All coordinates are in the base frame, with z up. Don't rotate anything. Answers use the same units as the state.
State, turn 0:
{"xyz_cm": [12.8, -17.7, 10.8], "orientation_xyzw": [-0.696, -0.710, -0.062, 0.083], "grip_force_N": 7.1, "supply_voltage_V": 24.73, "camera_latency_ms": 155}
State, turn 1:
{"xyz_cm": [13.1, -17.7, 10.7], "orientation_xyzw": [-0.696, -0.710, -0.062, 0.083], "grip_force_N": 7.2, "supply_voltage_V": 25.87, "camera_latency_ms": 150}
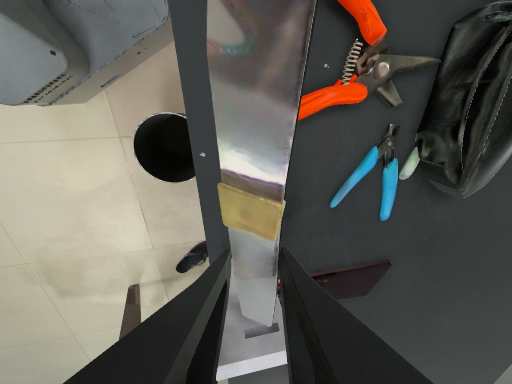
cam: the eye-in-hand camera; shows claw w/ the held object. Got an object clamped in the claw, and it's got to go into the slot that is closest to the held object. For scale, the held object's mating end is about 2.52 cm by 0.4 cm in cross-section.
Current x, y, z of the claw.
[13.1, -17.7, 10.7]
